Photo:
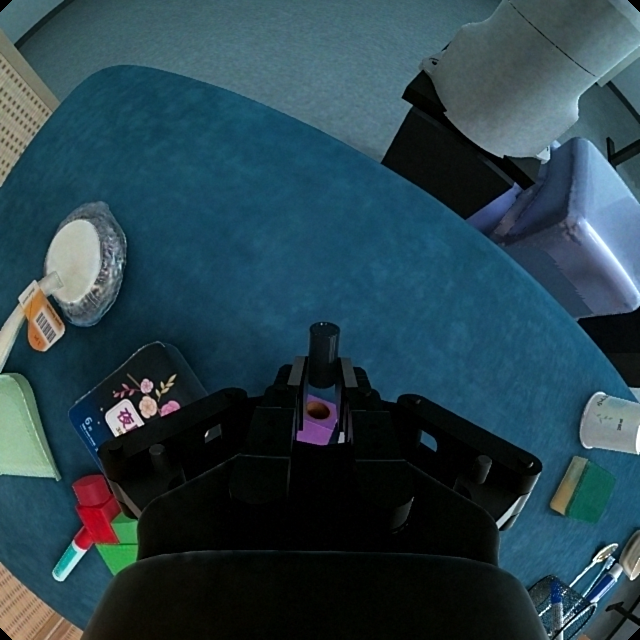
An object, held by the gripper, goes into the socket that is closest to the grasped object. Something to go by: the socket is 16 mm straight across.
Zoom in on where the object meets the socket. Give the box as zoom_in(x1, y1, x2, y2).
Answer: zoom_in(220, 290, 390, 460)
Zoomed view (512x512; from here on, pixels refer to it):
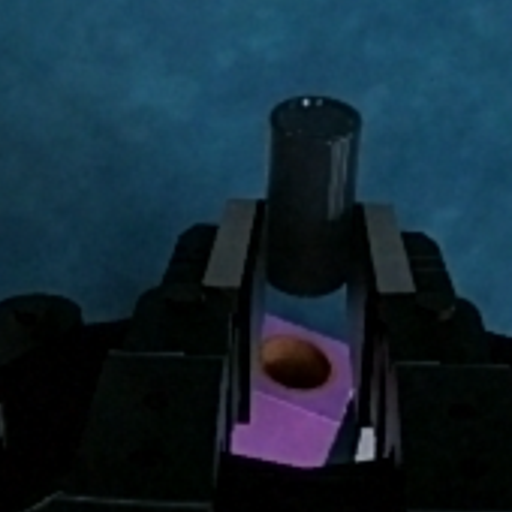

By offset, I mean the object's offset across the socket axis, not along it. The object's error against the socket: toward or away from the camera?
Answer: Toward

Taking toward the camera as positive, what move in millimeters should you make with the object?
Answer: -16 mm

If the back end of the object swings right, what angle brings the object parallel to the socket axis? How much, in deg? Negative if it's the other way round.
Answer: 11

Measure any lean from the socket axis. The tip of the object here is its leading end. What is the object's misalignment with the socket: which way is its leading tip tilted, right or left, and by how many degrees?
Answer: Right, 11 degrees
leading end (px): (305, 271)
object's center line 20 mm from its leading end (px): (312, 176)
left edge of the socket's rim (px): (259, 351)
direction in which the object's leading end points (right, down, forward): [-0.05, 0.89, 0.45]

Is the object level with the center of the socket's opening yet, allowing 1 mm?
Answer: no
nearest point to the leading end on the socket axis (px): (340, 230)
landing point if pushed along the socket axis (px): (260, 408)
